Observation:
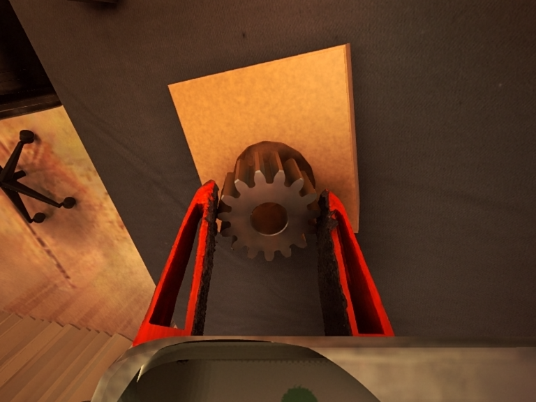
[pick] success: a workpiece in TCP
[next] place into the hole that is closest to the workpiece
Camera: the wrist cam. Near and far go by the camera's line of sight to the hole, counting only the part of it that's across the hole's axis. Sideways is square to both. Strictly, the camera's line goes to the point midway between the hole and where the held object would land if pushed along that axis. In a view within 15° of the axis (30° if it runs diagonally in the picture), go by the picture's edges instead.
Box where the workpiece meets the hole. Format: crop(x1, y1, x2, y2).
crop(160, 100, 340, 280)
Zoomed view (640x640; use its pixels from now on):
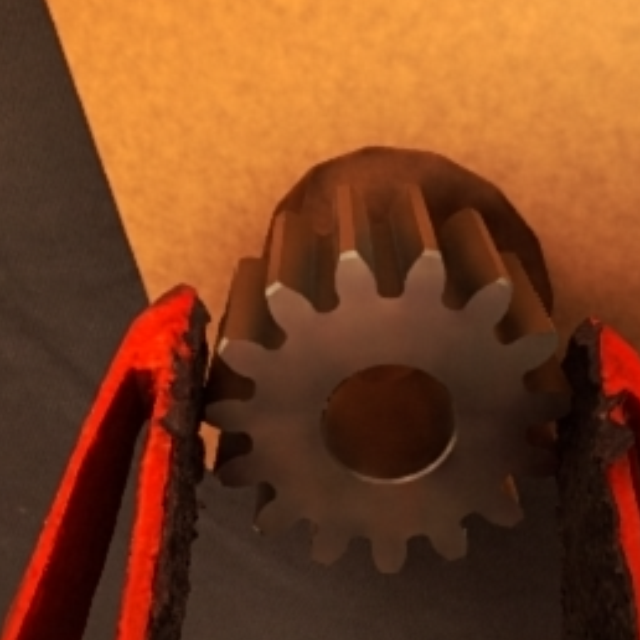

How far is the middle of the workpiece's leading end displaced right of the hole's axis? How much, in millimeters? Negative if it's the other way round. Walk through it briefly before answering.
Leading end at (378, 332), hole at (401, 293)
Gap along the axis ≈ 12.2 mm
Pushed straight in, it lands at (403, 293)
Its miss has a component of 2.0 px right
Scale that way ≈ 6.81 px/mm
Offset = 2.0 / 6.81 = 0.3 mm
=> 0.3

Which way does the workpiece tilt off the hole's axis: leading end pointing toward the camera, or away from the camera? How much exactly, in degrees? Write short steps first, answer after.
Leading end at (378, 332)
20 mm back along its center line: (387, 403)
If it were straight, that would be at (327, 410)
The difference has a component of 31.1 px toward the camera
At about 6.63 px/mm, that's 31.1 / 6.63 = 4.7 mm
Its rear end leans asin(4.7 / 20) = 14° that way, so its leading end points away from the camera
=> away, 14 degrees

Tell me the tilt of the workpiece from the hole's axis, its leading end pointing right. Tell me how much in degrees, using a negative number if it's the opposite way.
-16

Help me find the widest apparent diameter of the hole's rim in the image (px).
301 px

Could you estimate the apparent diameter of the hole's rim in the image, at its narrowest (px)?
259 px

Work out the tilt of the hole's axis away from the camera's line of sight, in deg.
31 degrees

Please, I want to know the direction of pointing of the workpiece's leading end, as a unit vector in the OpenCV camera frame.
[-0.06, -0.44, 0.89]
